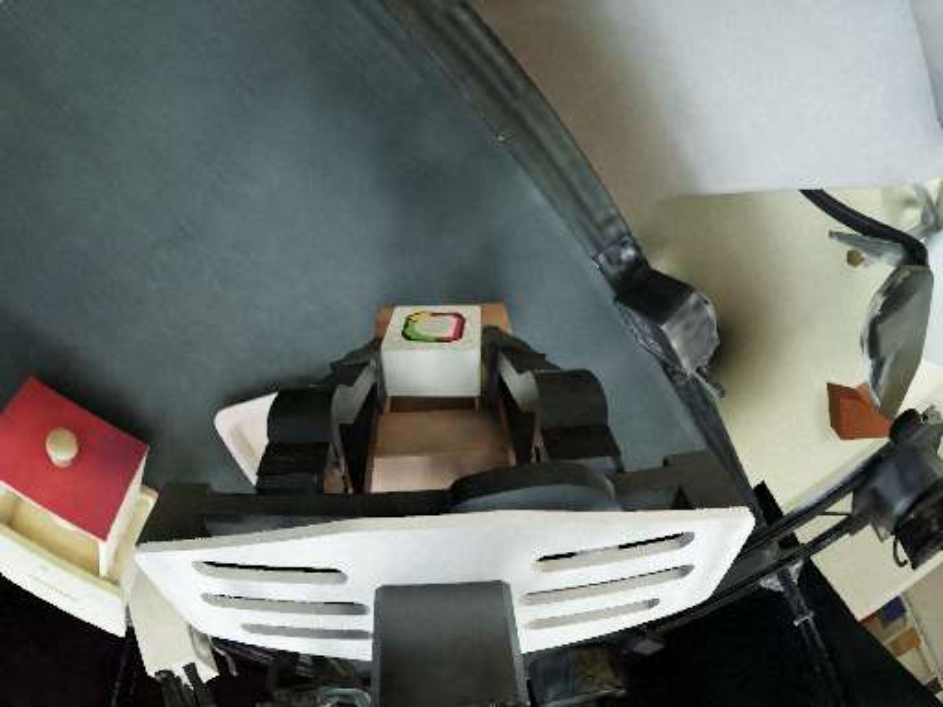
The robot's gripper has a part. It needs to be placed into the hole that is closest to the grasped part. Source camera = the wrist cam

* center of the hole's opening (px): (430, 380)
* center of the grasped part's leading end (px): (436, 371)
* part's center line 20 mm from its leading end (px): (433, 329)
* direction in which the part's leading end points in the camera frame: [0.01, 0.86, 0.51]
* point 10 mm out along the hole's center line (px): (429, 361)
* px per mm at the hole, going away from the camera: 1.5
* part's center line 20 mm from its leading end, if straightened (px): (434, 331)
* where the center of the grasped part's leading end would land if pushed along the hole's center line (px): (436, 379)
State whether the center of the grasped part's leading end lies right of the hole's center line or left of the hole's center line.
right
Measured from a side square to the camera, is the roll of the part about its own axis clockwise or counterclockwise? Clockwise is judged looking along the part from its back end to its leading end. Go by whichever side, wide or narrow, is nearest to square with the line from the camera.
clockwise
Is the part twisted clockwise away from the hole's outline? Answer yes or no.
Yes
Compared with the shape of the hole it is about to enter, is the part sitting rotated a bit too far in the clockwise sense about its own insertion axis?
Yes
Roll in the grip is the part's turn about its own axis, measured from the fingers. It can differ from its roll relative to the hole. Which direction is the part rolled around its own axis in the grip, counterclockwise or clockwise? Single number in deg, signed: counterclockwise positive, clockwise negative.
-5.5
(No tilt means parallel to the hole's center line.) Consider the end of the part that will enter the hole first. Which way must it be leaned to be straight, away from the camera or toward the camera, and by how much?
Away from the camera, 5.6°
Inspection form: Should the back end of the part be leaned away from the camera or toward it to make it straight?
The back end should be leaned 5.6° toward the camera.
